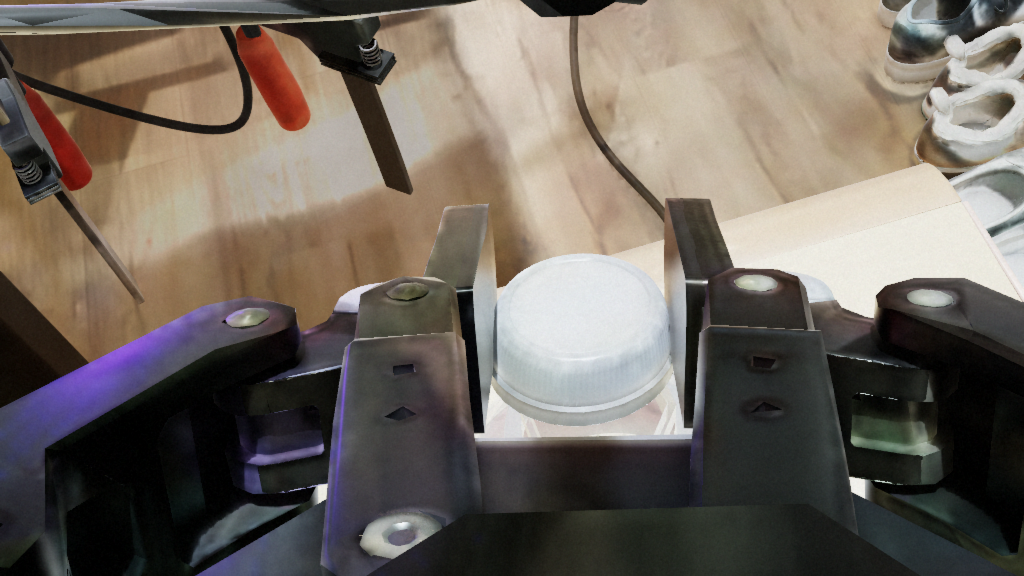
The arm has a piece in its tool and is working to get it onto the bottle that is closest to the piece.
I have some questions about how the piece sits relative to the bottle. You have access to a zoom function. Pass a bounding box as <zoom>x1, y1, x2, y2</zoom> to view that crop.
<zoom>420, 210, 750, 540</zoom>
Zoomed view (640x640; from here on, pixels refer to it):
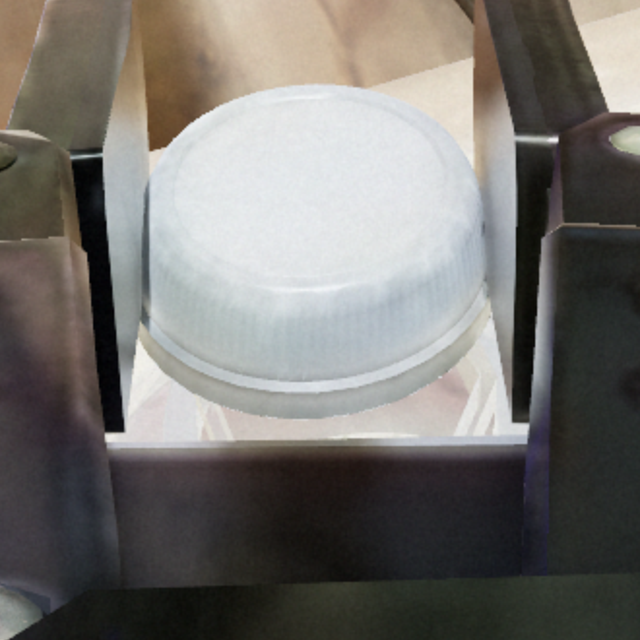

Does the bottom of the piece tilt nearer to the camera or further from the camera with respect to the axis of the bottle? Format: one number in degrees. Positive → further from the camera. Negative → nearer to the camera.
-18

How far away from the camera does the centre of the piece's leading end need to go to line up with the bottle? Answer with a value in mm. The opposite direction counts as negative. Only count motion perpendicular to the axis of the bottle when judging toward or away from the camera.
-6.0

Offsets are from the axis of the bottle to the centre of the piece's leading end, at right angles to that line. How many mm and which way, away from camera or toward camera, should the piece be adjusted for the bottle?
6.0 mm toward the camera.

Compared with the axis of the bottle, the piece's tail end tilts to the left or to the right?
Right

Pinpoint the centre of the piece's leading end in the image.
x=311, y=285

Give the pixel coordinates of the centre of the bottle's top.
x=341, y=375

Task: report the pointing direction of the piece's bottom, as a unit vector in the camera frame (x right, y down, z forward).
[0.07, 0.75, 0.66]

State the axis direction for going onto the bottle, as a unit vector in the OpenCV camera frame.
[0.11, 0.51, 0.86]

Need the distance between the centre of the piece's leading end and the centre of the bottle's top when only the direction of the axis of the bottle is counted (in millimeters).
4.9 mm

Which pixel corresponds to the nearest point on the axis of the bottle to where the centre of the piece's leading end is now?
x=339, y=350

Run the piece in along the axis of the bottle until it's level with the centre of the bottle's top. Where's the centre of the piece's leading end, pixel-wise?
x=314, y=311
